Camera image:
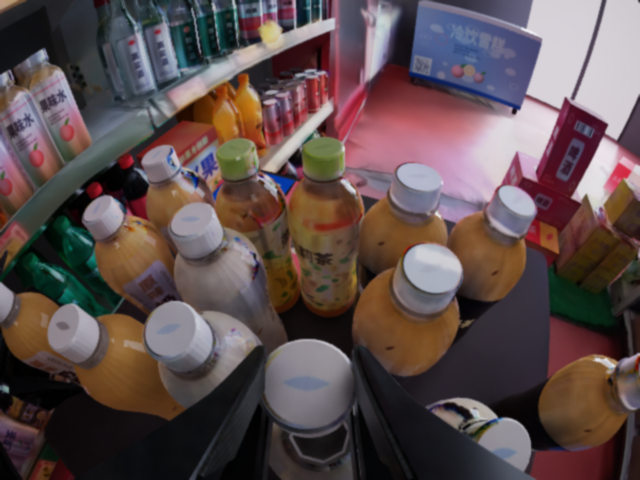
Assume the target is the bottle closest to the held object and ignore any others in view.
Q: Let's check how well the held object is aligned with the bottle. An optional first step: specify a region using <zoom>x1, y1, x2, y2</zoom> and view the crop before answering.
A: <zoom>230, 290, 420, 480</zoom>
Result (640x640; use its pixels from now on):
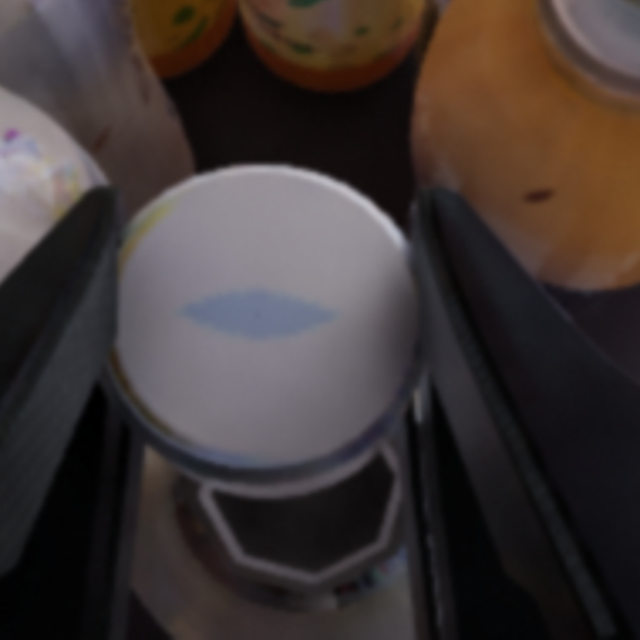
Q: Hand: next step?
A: Swing the held object's top 3° toward the bottom of the picture, pivoting on its leading end. Shift the held object 4 mm to the right and 14 mm toward the bottom of the picture. Then push it straight on.
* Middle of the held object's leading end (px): (268, 356)
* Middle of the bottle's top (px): (304, 486)
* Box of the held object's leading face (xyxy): [122, 221, 417, 498]
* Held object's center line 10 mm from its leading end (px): (263, 335)
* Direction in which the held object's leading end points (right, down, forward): [0.02, 0.67, 0.74]
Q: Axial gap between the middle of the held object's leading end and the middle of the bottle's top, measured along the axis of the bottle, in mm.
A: Unclear from nearly end-on: roughly 0 to 13 mm. A look from the side would settle it.
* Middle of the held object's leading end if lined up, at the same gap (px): (304, 484)
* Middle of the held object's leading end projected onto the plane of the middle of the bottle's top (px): (271, 367)
